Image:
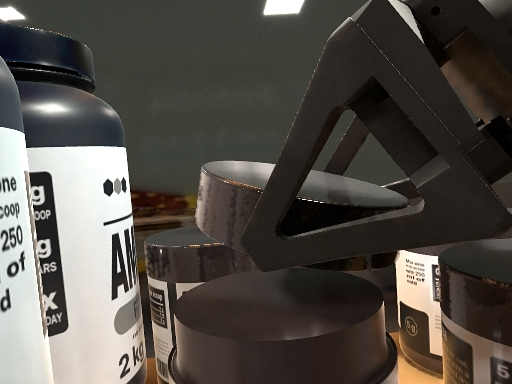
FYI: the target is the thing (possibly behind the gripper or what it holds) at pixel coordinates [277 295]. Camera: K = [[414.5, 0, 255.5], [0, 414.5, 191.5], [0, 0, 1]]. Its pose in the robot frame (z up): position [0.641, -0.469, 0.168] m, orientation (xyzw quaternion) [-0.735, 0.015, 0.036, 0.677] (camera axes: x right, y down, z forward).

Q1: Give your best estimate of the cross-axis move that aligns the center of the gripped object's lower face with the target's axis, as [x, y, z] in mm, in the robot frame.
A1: [-10.4, -23.0, 0.0]
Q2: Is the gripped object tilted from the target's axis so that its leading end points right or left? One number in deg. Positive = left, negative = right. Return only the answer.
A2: +13
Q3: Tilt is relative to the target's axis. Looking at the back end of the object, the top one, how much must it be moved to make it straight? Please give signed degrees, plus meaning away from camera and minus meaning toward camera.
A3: +5°
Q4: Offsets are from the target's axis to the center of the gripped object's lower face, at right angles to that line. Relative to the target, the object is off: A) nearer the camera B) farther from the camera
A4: B
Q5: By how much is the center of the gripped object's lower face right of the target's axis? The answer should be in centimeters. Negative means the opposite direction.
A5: +0.96
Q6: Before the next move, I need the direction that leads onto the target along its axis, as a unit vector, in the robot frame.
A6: [0.00, 0.00, -1.00]
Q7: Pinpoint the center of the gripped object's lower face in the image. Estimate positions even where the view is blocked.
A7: (295, 231)
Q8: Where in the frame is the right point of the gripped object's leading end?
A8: (395, 247)
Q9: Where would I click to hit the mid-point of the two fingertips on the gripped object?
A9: (288, 229)
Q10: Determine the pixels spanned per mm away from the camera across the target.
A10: 0.8
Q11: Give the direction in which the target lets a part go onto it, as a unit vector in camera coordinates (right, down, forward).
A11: [0.07, 0.99, 0.08]
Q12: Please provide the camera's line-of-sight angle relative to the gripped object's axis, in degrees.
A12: 75
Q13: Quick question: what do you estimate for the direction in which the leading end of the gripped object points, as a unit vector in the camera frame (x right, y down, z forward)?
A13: [-0.16, 0.97, 0.19]
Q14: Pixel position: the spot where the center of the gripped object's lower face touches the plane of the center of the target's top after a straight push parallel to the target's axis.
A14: (298, 277)
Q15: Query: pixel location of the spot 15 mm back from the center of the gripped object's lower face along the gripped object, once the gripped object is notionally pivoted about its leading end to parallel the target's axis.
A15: (293, 198)
